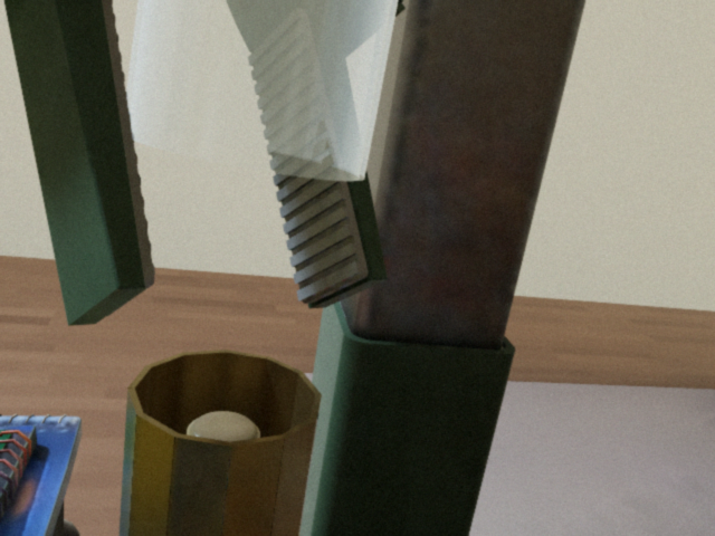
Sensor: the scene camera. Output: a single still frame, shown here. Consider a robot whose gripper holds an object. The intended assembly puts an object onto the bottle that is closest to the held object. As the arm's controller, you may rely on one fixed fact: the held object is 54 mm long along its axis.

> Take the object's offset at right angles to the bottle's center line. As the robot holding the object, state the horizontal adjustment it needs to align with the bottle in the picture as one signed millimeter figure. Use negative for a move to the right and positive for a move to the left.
-1.3 mm
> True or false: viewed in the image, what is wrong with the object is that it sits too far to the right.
False
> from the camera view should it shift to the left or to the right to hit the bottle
to the right
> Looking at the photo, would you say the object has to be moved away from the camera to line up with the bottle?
No
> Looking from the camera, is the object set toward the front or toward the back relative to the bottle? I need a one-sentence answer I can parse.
It is set toward the back.
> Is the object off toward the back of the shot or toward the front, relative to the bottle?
Toward the back
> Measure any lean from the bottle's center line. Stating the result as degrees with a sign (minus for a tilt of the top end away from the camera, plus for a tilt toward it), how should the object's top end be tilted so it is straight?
+4°
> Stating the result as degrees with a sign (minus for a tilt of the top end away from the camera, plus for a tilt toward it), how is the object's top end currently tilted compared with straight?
-4°
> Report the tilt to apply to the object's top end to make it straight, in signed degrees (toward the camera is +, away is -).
+4°
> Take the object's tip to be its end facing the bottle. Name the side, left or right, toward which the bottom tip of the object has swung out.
left
